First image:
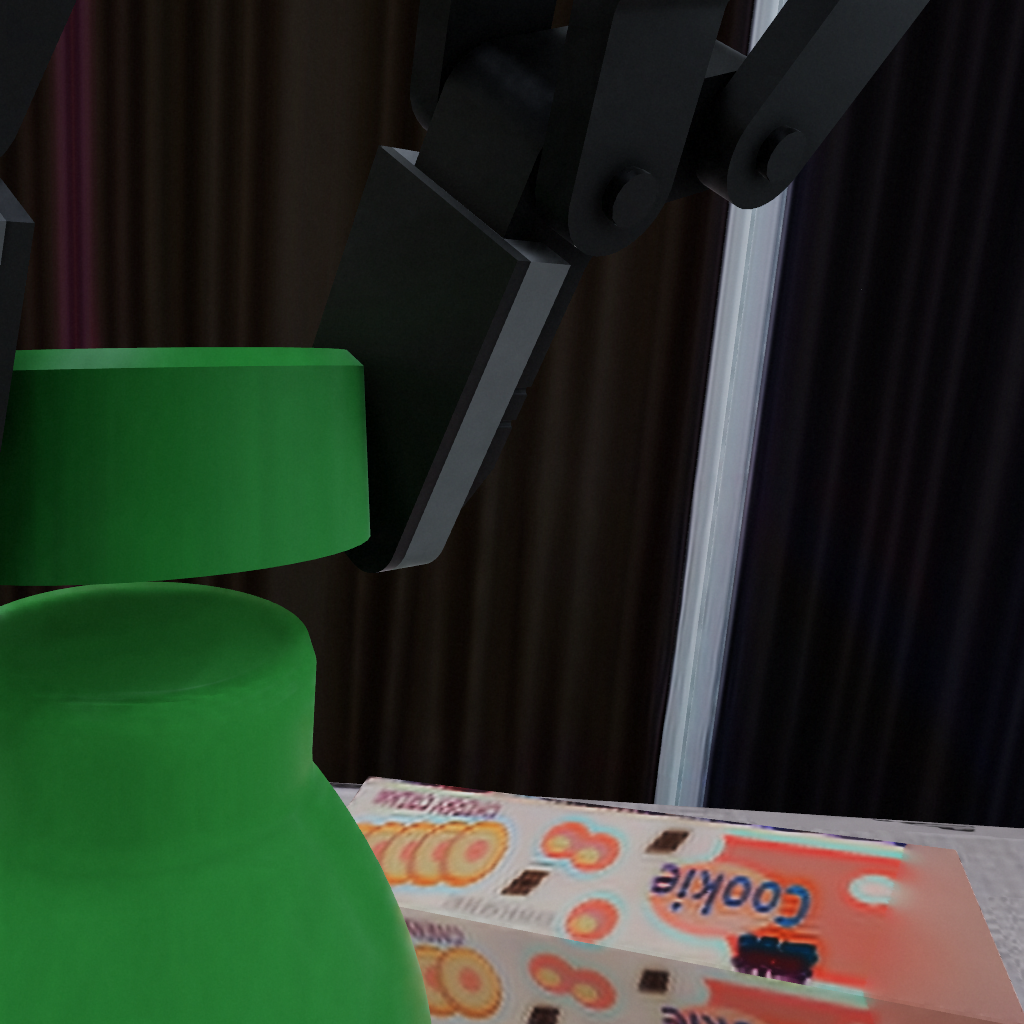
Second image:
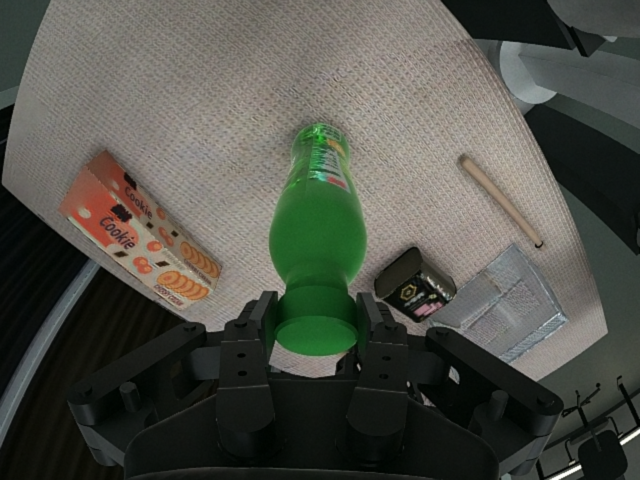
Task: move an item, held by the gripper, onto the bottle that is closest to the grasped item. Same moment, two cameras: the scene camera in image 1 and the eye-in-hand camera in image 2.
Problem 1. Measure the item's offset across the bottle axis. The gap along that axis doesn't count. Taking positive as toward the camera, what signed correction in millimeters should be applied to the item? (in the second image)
-3.2 mm
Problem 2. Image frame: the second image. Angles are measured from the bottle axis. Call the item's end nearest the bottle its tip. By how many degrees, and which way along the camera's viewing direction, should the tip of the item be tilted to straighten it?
10° away from the camera
